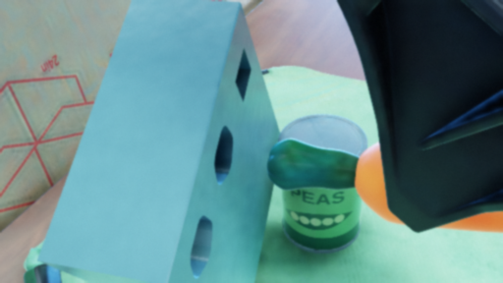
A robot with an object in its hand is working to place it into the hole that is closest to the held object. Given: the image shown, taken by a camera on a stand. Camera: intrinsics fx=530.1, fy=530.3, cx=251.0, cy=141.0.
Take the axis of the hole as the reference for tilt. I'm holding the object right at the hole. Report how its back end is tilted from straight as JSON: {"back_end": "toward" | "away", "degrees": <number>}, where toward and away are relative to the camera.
{"back_end": "toward", "degrees": 3}

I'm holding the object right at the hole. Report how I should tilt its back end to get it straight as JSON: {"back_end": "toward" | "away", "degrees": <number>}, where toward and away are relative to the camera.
{"back_end": "away", "degrees": 3}

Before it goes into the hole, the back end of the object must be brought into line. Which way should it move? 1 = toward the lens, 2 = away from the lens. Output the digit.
2

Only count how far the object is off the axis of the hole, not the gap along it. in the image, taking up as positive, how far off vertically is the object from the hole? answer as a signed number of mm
-0.7 mm

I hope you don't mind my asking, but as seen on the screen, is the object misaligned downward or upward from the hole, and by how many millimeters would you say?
Downward, 0.7 mm
